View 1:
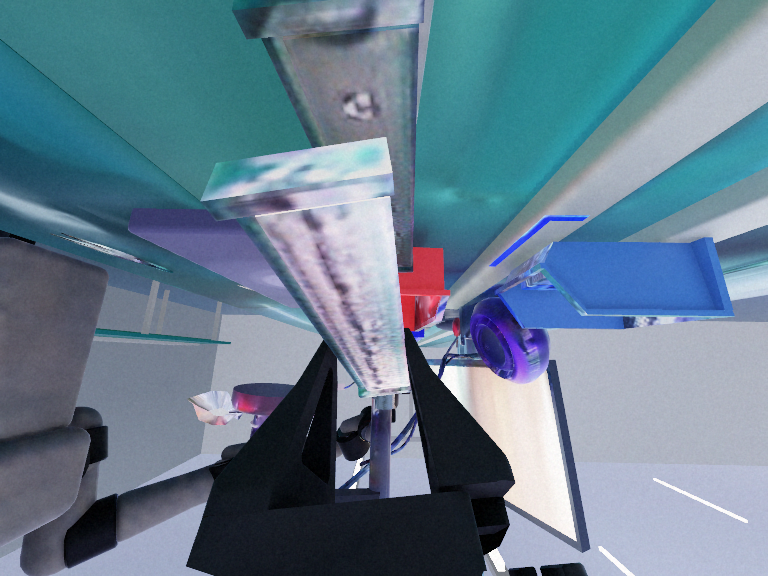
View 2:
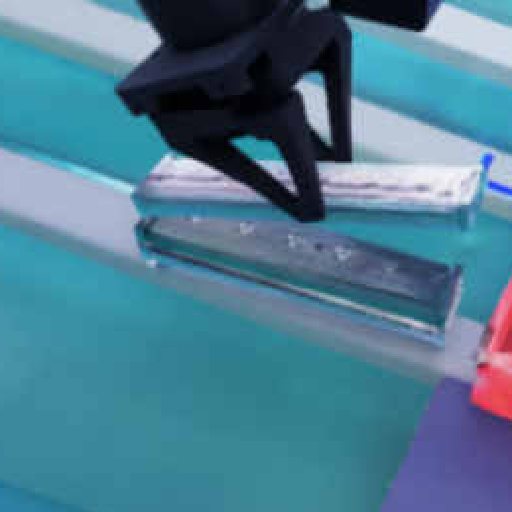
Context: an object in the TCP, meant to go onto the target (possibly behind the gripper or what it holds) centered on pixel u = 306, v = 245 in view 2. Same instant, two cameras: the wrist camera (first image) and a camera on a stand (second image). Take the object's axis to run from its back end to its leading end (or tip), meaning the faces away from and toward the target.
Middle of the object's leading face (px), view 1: (364, 325)
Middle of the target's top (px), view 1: (383, 216)
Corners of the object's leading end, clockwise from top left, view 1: (216, 163), (386, 136), (409, 373), (358, 379)
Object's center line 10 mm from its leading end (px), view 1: (366, 343)
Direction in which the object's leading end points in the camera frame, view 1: [-0.09, -0.83, 0.55]
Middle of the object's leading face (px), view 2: (312, 200)
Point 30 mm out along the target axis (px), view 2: (305, 213)
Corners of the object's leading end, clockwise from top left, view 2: (177, 172), (488, 184), (470, 232), (140, 215)
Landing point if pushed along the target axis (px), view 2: (313, 261)
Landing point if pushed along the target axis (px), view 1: (368, 224)
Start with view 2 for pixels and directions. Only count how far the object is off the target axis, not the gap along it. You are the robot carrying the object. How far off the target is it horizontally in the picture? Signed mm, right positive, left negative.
+4.0 mm
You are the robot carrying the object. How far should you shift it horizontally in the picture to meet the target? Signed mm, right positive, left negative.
-4.0 mm
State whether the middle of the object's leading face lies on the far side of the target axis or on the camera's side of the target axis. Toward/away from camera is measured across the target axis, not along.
Camera's side
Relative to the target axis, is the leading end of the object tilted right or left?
Right
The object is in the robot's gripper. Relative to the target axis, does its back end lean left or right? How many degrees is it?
Left, 14.6 degrees
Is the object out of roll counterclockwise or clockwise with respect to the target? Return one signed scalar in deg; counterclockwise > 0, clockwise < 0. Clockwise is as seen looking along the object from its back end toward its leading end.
0.0
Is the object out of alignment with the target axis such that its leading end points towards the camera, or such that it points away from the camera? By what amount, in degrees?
Towards, 14.9 degrees
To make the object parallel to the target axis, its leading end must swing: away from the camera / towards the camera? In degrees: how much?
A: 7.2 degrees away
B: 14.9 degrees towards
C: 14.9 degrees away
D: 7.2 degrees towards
C
